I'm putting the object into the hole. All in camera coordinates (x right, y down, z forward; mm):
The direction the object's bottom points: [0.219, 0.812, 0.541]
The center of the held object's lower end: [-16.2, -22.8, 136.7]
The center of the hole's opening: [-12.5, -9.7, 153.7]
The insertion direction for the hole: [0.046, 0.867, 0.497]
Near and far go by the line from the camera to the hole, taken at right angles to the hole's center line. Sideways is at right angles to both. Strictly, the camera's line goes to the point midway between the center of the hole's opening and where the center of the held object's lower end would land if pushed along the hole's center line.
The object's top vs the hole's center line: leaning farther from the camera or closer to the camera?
Closer
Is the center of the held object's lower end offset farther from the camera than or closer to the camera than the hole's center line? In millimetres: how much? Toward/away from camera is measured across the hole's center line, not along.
7.8 mm closer
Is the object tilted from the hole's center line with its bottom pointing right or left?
Right
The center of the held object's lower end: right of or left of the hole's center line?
Left
